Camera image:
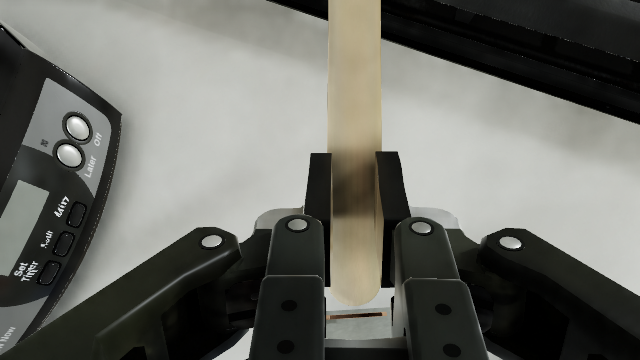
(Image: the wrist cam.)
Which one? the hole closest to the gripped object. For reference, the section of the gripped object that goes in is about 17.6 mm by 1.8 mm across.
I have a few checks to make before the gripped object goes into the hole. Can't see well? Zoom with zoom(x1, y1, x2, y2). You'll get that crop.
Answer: zoom(220, 60, 520, 360)
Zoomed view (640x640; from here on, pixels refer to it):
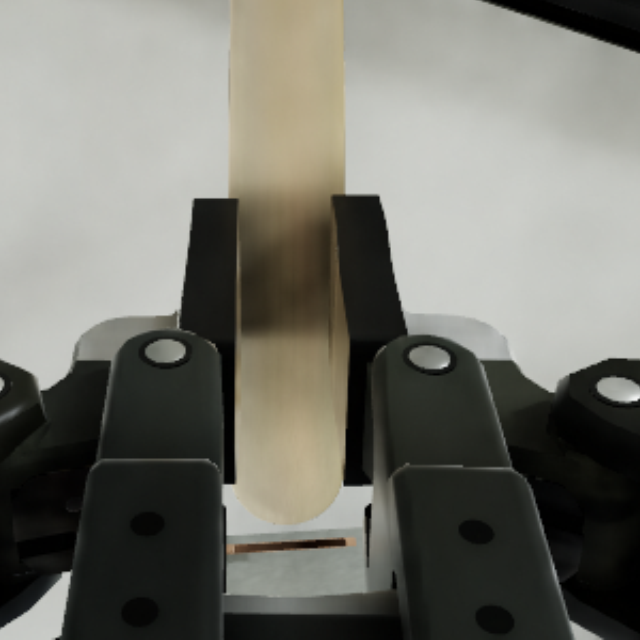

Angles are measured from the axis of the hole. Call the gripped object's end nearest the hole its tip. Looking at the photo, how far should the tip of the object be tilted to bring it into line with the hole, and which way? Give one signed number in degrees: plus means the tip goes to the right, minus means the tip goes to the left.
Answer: 4°

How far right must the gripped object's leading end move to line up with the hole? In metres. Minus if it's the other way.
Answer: 0.0003

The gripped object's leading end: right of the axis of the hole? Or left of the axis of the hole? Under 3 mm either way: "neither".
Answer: neither

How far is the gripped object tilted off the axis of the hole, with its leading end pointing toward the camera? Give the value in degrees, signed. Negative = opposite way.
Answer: -1

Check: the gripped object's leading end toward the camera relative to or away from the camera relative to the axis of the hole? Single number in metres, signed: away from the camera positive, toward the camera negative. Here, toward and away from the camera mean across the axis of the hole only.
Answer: -0.0052

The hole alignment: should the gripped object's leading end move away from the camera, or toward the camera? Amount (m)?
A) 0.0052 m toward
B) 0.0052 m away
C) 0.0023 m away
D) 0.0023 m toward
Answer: B

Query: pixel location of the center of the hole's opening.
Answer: (289, 545)

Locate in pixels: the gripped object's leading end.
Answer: (286, 523)

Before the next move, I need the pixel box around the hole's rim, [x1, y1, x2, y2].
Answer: [233, 538, 346, 553]

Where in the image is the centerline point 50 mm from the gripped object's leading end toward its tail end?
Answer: (287, 213)

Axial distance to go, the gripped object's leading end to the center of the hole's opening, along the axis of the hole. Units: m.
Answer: 0.0068 m

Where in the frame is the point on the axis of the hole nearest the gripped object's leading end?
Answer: (286, 507)

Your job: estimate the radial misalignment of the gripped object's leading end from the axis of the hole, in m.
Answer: 0.0052 m
